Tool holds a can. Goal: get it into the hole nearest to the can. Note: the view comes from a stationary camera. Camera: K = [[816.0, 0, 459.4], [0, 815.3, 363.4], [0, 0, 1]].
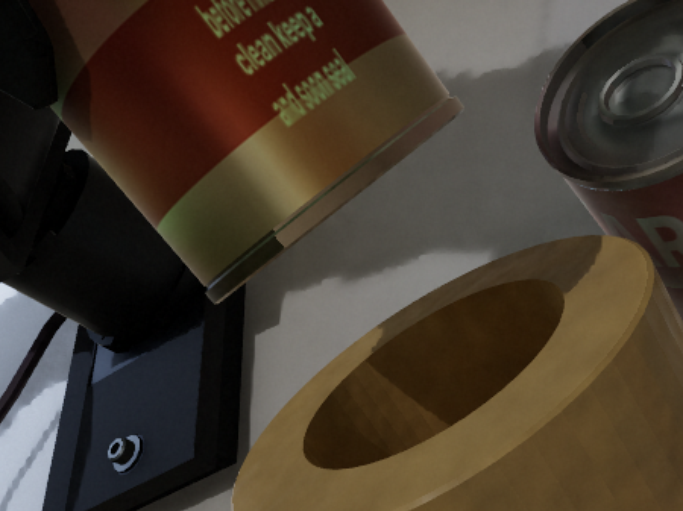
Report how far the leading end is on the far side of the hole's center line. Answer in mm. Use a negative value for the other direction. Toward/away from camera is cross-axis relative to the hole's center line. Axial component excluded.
1.0

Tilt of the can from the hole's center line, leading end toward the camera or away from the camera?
toward

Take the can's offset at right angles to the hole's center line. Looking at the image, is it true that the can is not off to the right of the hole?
No

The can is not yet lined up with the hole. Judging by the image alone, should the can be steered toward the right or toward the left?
Toward the left

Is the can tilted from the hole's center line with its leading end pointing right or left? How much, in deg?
right, 5°

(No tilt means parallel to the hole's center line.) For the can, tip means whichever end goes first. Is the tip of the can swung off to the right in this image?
Yes.

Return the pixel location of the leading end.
(340, 207)

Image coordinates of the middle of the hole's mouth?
(429, 366)

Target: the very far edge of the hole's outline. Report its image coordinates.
(406, 329)

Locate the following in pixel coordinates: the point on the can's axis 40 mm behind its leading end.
(181, 5)

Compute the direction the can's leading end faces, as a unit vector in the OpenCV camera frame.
[0.60, 0.76, 0.24]

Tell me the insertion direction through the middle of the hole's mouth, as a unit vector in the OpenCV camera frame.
[0.50, 0.78, 0.36]

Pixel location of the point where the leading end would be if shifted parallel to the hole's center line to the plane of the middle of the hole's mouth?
(438, 357)
